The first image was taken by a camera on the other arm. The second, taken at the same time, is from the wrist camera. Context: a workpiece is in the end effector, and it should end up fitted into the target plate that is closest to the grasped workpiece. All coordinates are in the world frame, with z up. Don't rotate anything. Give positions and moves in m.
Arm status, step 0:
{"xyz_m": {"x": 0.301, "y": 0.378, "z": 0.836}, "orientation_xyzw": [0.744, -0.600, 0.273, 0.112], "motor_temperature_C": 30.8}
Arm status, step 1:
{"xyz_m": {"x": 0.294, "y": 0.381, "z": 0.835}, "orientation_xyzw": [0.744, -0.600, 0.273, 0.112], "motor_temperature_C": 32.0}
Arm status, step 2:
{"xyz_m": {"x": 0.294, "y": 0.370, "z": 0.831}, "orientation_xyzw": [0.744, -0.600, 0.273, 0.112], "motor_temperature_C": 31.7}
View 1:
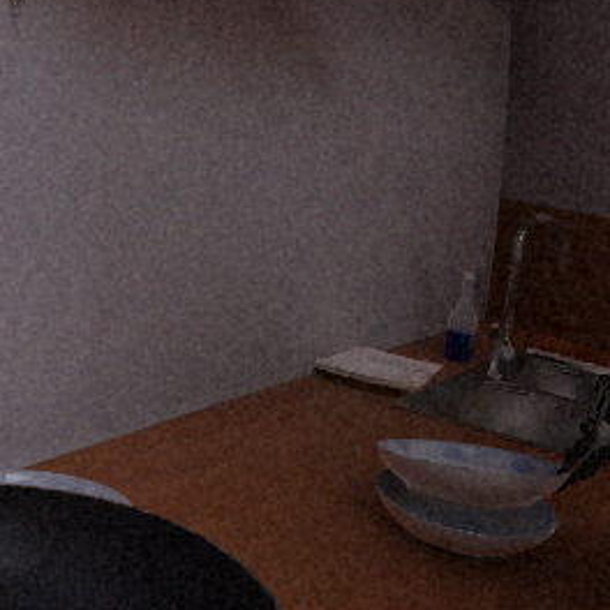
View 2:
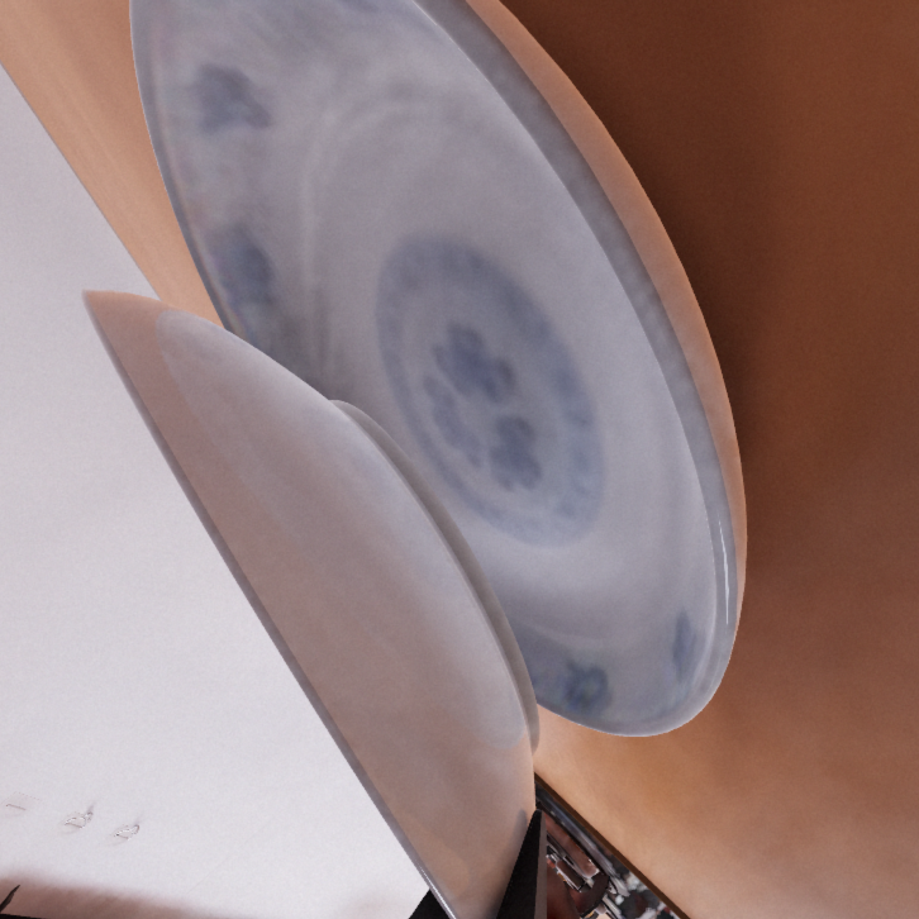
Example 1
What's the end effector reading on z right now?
0.831
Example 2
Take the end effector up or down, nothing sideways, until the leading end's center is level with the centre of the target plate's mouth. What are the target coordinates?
{"x": 0.294, "y": 0.370, "z": 0.818}
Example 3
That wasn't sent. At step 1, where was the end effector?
{"x": 0.294, "y": 0.381, "z": 0.835}
